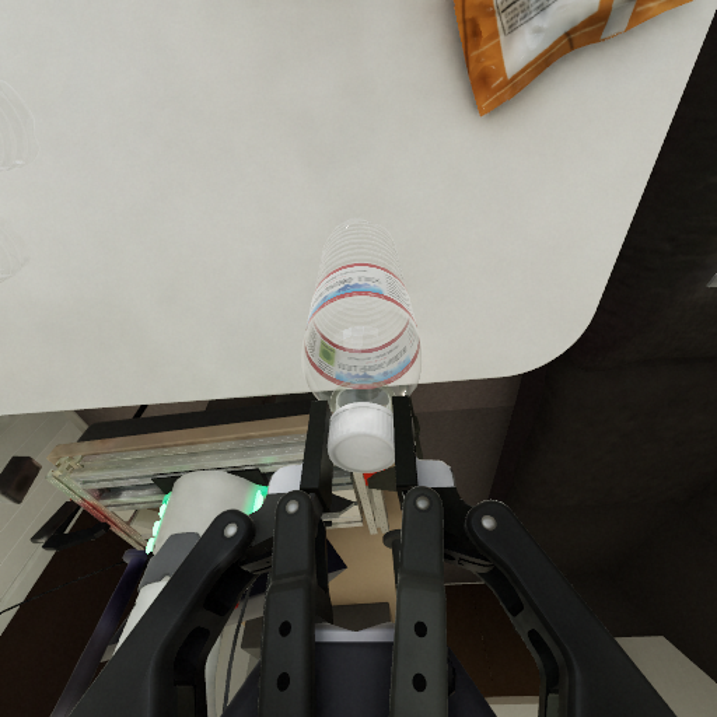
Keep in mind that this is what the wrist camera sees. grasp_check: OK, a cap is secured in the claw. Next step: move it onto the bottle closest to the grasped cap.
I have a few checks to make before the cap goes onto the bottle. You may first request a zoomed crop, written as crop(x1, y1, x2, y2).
crop(280, 330, 430, 480)
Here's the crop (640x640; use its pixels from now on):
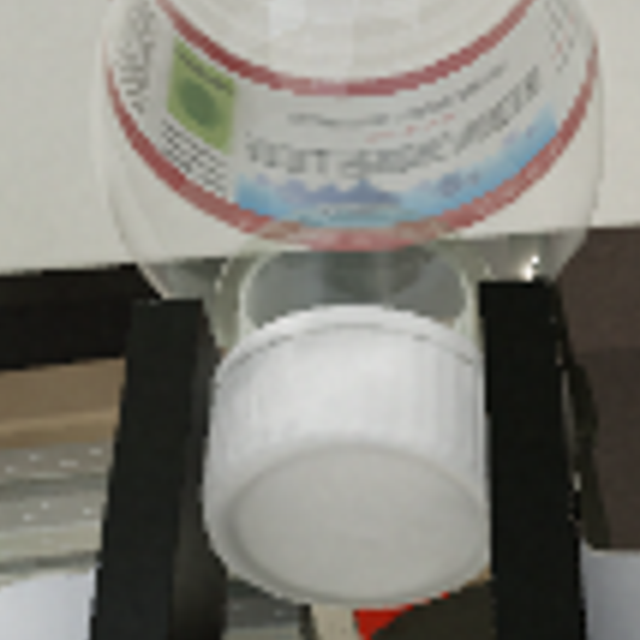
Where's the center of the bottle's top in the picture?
[355, 316]
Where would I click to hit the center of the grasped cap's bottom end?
[356, 403]
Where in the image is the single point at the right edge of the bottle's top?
[497, 312]
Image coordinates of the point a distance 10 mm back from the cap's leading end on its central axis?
[353, 488]
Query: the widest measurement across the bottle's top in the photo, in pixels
282 px
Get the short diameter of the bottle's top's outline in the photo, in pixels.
196 px
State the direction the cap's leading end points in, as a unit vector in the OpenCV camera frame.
[0.04, -0.63, 0.77]
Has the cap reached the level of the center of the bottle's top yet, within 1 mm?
No
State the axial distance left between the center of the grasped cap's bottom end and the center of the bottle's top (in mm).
11.3 mm
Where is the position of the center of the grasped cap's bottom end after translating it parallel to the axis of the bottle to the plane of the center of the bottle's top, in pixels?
[354, 319]
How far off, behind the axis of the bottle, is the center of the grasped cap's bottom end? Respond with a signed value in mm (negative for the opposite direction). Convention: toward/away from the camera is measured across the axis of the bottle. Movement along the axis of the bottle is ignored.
0.5
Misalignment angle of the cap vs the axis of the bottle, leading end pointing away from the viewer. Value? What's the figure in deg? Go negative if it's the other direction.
0
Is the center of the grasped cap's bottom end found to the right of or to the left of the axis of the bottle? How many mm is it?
Left, 0.1 mm
